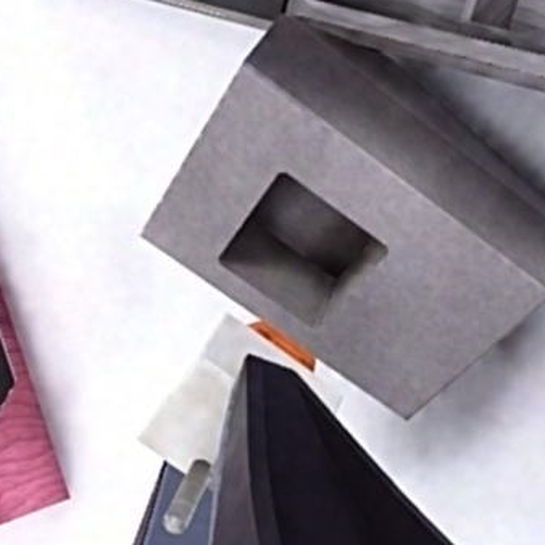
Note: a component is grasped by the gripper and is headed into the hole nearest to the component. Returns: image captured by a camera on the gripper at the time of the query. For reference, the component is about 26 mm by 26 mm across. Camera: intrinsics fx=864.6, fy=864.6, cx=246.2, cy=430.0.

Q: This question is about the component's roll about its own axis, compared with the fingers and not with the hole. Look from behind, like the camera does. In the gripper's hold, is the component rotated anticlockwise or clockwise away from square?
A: It's rotated clockwise by 2 degrees.

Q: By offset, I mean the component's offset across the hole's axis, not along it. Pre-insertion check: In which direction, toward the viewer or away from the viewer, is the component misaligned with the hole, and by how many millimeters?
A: Away from the viewer, 7.2 mm

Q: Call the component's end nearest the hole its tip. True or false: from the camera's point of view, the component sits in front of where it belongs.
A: False
